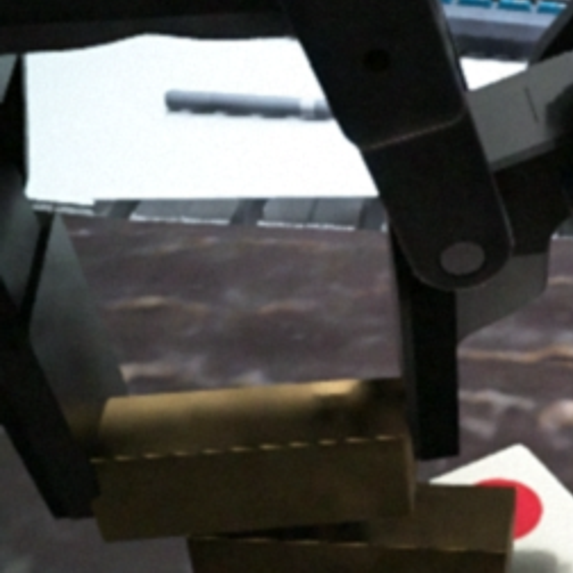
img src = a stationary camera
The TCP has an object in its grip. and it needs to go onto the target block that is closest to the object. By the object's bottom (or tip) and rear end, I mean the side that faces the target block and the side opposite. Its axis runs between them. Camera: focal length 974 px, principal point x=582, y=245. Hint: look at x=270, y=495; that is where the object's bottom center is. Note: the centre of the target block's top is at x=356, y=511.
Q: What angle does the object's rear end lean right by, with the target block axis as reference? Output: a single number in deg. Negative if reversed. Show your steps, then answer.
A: Bottom at x=270, y=495
10 mm back along its center line: x=259, y=442
If it were straight, that would be at x=263, y=444
The difference has a component of 3.8 px left
At about 7.76 px/mm, that's 3.8 / 7.76 = 0.5 mm
Its rear end leans asin(0.5 / 10) = 3° that way, so its bottom points right
So: -3
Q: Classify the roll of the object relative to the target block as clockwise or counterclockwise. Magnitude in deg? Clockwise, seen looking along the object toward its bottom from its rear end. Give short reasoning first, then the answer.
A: Across its bottom, its midline runs from x=114, y=509 to x=419, y=483
Matched to the target block, that would run from x=119, y=497 to x=418, y=494
So it's rolled about 6° counterclockwise
So: counterclockwise, 6 deg
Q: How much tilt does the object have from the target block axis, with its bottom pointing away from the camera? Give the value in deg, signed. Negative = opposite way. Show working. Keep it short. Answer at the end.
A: If it were straight, the object would be seen about 43° from end-on
It's seen about 47° from end-on
Its rear end leans 47 - 43 = 4° away from the camera, so its bottom points toward the camera
So: -4
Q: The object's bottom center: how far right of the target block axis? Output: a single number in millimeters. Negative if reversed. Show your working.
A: Bottom at x=270, y=495, target block at x=356, y=511
Gap along the axis ≈ 4.8 mm
Pushed straight on, it lands at x=273, y=518
Its miss has a component of 84.3 px left
Scale that way ≈ 7.18 px/mm
Offset = 84.3 / 7.18 = 11.7 mm
So: -11.7
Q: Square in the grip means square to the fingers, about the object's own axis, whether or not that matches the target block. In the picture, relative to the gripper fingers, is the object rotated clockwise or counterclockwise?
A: It's rotated clockwise.
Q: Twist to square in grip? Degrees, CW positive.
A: -6°
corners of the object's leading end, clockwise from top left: x=126, y=476, x=419, y=453, x=419, y=516, x=101, y=544
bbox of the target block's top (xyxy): [189, 473, 515, 550]
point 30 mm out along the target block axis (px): x=347, y=353
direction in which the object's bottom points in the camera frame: [-0.02, 0.86, 0.51]
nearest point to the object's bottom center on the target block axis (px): x=355, y=488
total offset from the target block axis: 11.8 mm
